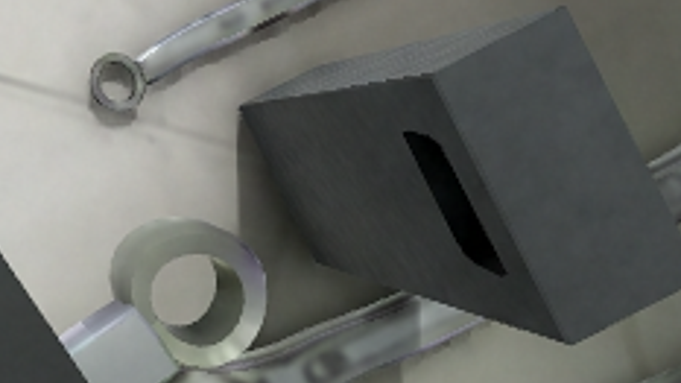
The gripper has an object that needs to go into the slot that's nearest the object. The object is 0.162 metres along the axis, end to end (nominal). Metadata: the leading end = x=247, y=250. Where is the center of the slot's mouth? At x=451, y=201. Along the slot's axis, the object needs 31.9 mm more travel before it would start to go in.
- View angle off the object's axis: 75°
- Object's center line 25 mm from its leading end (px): x=119, y=339

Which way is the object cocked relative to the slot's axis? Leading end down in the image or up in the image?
Up
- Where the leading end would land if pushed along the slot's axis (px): x=425, y=159

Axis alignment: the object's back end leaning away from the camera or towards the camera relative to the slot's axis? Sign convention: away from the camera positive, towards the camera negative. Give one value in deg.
-1
